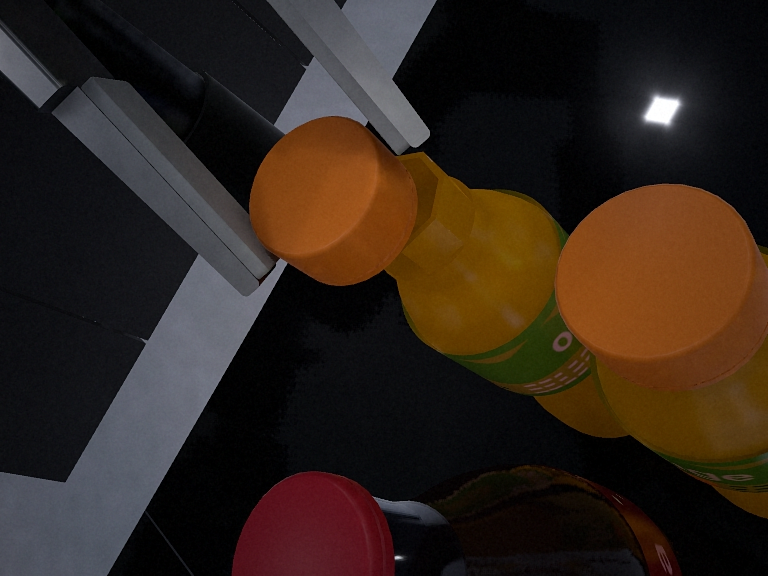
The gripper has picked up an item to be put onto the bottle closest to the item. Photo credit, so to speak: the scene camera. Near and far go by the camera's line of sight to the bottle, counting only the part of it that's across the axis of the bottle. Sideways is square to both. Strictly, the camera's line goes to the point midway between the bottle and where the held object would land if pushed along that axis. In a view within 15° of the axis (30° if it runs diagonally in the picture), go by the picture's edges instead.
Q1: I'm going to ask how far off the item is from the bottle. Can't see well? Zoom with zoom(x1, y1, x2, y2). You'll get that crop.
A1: zoom(250, 100, 480, 330)
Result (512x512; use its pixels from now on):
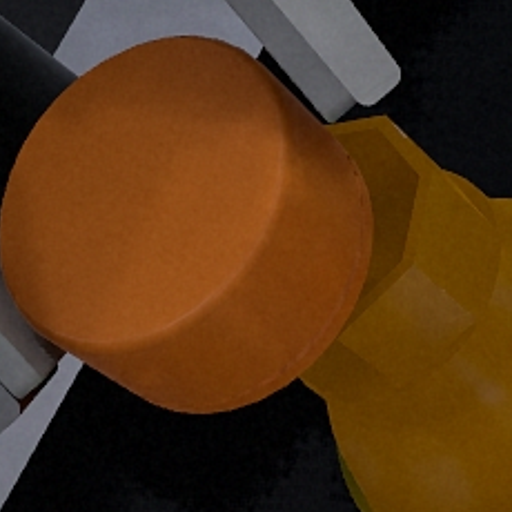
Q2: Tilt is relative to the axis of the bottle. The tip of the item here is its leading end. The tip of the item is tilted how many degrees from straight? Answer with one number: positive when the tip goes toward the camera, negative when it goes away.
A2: -10°
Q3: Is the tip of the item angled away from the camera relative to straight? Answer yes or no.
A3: yes
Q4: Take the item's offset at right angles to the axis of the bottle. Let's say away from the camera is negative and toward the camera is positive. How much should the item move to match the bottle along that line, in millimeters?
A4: +1.8 mm
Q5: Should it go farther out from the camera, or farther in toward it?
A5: Farther in toward the camera, 1.8 mm.
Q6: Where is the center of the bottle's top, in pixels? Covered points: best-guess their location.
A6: (319, 229)
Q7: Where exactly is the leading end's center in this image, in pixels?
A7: (228, 262)
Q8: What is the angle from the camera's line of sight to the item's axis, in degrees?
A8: 39
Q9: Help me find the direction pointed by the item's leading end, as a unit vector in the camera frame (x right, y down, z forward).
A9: [0.46, 0.30, 0.84]
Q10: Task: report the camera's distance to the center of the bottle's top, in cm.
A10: 15.4 cm
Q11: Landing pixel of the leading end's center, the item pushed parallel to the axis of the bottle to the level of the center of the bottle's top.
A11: (261, 285)
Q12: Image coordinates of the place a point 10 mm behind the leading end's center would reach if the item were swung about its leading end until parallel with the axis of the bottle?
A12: (165, 216)
